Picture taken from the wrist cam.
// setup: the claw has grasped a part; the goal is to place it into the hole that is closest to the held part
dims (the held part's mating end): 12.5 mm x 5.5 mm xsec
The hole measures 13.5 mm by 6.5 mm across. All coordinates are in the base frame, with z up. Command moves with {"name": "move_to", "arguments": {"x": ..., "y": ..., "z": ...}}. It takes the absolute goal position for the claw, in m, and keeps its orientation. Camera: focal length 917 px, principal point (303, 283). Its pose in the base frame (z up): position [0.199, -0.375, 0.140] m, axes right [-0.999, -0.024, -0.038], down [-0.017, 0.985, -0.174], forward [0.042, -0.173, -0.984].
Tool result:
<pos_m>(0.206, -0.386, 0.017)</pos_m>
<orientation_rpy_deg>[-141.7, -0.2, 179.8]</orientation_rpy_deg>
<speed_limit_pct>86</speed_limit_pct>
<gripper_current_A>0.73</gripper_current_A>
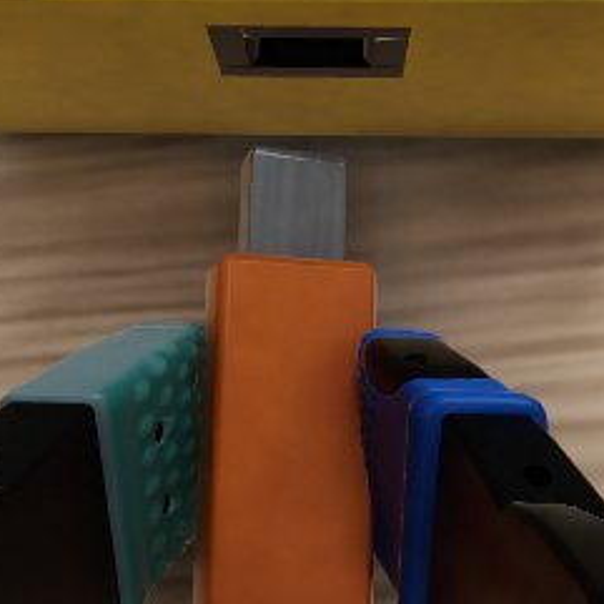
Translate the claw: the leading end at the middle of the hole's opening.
{"name": "move_to", "arguments": {"x": 0.204, "y": -0.398, "z": 0.021}}
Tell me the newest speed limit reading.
86%
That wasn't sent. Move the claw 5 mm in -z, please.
{"name": "move_to", "arguments": {"x": 0.206, "y": -0.386, "z": 0.012}}
